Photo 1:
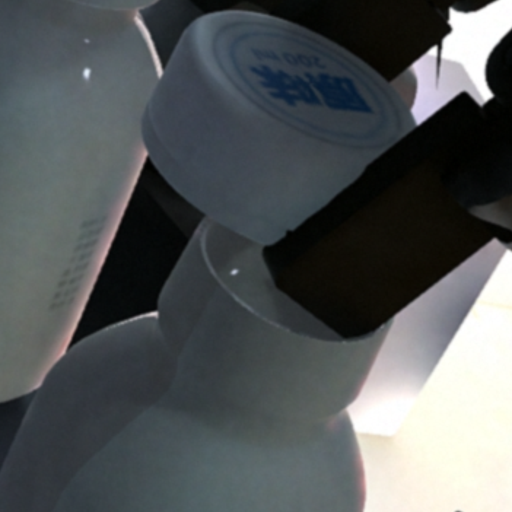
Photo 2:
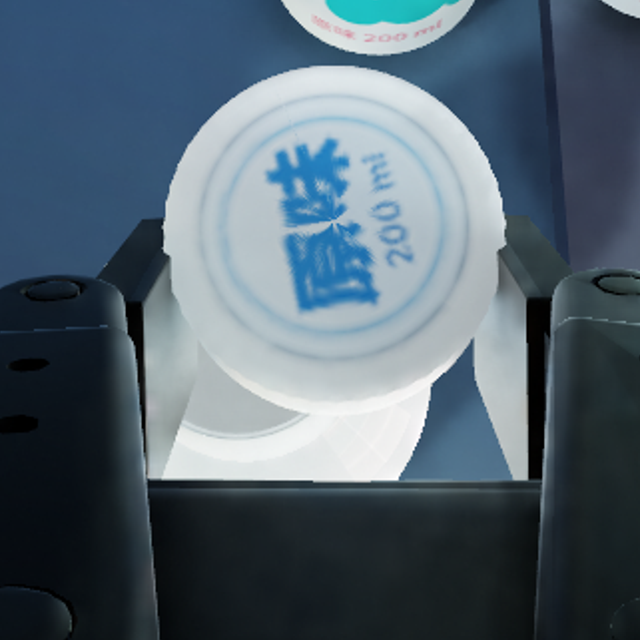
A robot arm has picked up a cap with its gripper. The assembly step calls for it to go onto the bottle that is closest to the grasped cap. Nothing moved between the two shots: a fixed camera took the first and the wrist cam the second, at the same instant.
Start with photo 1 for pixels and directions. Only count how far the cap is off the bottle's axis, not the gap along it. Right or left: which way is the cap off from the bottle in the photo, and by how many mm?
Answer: Left, 11.9 mm

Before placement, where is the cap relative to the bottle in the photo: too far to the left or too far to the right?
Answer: It's too far to the left.

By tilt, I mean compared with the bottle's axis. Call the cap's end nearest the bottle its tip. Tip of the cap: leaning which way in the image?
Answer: Left

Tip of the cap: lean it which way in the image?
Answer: Right

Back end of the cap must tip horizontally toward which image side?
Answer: Left

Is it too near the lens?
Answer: No
